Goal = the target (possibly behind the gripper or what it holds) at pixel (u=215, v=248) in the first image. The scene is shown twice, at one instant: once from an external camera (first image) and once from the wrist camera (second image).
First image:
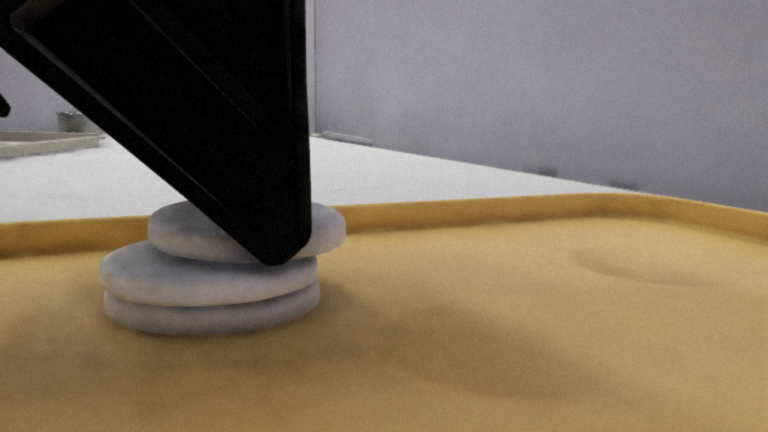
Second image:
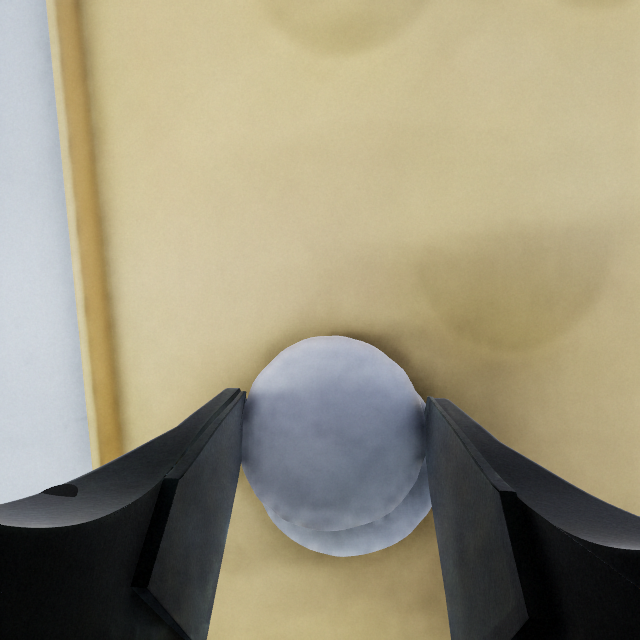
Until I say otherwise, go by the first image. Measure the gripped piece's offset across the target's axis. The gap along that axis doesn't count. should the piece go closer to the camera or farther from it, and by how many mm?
closer to the camera, 6.2 mm

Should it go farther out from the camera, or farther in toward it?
Farther in toward the camera, 6.2 mm.

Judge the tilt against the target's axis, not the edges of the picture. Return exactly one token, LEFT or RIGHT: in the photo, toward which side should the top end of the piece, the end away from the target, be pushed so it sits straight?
LEFT

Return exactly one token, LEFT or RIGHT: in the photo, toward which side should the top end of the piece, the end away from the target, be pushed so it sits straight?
LEFT

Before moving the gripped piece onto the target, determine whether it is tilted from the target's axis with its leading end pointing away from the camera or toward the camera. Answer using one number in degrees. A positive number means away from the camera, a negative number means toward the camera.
1

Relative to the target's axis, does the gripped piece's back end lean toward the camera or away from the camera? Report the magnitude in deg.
toward, 1°

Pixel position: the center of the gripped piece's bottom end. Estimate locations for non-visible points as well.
(249, 237)

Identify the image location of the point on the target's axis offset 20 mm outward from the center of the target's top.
(213, 175)

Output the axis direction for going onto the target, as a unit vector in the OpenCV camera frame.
[-0.02, 0.98, 0.18]

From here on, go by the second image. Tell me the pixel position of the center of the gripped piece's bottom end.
(331, 430)

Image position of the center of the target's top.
(349, 463)

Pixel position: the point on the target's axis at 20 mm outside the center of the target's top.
(352, 488)

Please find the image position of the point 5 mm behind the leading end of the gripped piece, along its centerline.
(332, 434)

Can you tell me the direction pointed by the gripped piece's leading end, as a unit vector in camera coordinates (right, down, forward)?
[-0.01, -0.03, 1.00]

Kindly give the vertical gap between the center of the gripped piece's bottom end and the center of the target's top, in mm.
1.4 mm

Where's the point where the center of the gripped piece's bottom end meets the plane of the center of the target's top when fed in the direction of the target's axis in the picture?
(331, 429)

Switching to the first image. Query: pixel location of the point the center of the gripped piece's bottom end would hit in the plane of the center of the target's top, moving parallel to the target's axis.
(250, 242)
